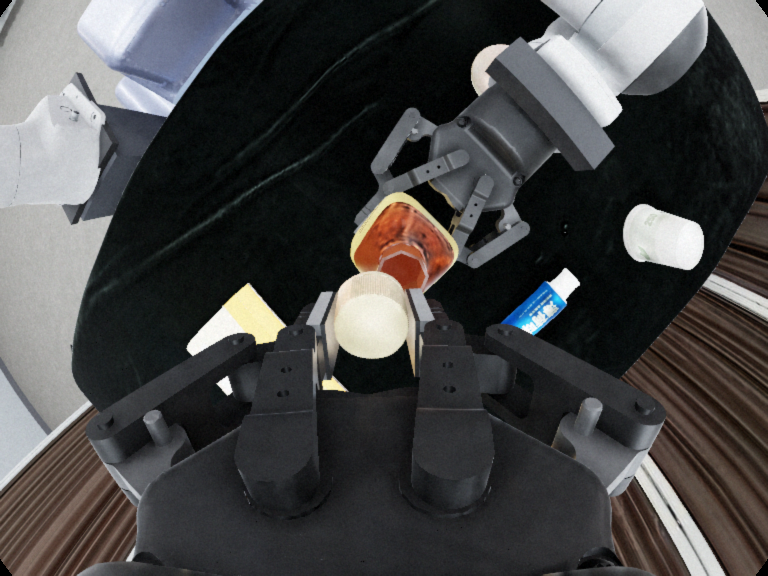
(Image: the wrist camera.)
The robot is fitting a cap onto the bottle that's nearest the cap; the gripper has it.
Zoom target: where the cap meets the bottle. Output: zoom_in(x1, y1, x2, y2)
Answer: zoom_in(240, 220, 450, 430)
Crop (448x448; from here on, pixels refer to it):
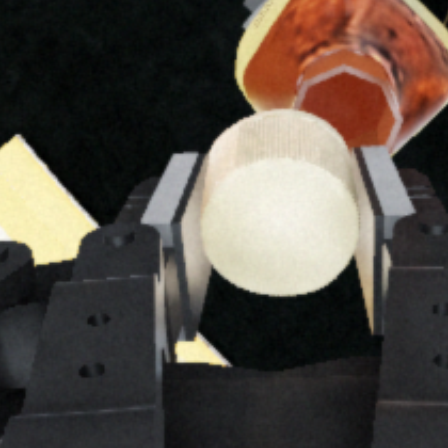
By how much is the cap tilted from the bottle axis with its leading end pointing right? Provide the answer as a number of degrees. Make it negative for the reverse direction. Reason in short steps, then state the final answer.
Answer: Leading end at (279, 173)
20 mm back along its center line: (279, 217)
If it were straight, that would be at (269, 209)
The difference has a component of 10.6 px right
At about 5.32 px/mm, that's 10.6 / 5.32 = 2.0 mm
Its rear end leans asin(2.0 / 20) = 6° that way, so its leading end points left
Final answer: -6
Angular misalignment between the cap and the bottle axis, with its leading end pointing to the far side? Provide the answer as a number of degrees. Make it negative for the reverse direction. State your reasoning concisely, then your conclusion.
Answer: If it were straight, the cap would be seen about 20° from end-on
It's seen about 25° from end-on
Its rear end leans 25 - 20 = 5° to the far side, so its leading end points to the near side
Final answer: -5
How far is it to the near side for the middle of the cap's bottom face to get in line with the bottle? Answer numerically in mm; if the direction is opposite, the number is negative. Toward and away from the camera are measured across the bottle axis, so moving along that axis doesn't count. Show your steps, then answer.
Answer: Leading end at (279, 173), bottle at (344, 121)
Gap along the axis ≈ 3.2 mm
Pushed straight on, it lands at (281, 168)
Its miss has a component of 57.4 px to the far side
Scale that way ≈ 4.42 px/mm
Offset = 57.4 / 4.42 = 13.0 mm
Final answer: 13.0
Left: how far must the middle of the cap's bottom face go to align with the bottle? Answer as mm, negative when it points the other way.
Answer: -11.9
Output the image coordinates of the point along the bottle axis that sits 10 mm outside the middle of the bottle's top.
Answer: (344, 134)
